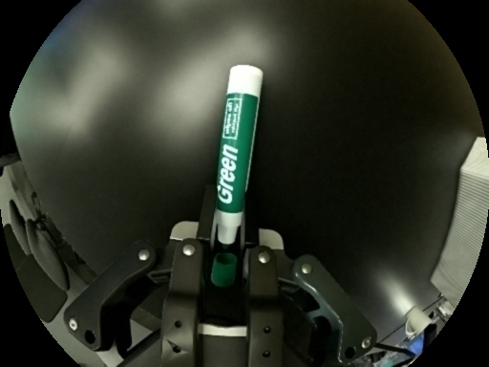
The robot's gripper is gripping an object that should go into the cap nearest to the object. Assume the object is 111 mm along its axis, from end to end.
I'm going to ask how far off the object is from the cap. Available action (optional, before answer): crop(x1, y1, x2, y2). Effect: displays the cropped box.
crop(170, 180, 270, 280)
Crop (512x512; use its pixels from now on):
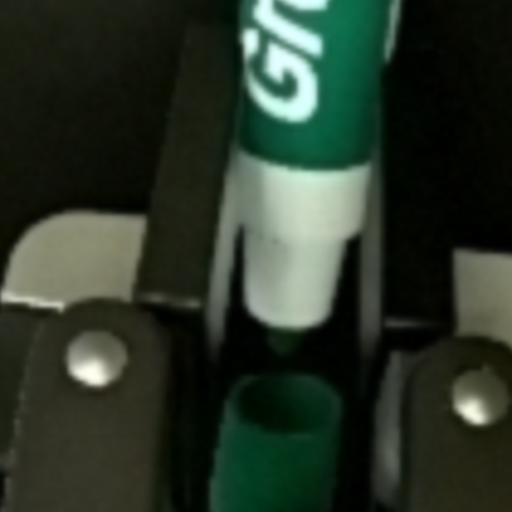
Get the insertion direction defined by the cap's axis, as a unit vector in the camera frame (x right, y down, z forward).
[-0.12, 0.96, 0.25]
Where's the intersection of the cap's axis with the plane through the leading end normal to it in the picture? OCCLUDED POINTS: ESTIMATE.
(290, 347)
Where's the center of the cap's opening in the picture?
(285, 401)
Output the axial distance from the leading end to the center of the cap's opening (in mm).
10 mm
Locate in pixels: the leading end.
(284, 349)
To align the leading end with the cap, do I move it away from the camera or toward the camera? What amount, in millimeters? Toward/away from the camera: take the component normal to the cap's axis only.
Away, 1 mm
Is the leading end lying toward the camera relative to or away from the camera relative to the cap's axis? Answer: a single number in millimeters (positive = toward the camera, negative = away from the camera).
1
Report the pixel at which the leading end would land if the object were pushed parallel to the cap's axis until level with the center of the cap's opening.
(280, 403)
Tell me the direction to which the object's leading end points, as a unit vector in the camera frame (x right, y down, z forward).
[-0.13, 0.96, 0.24]
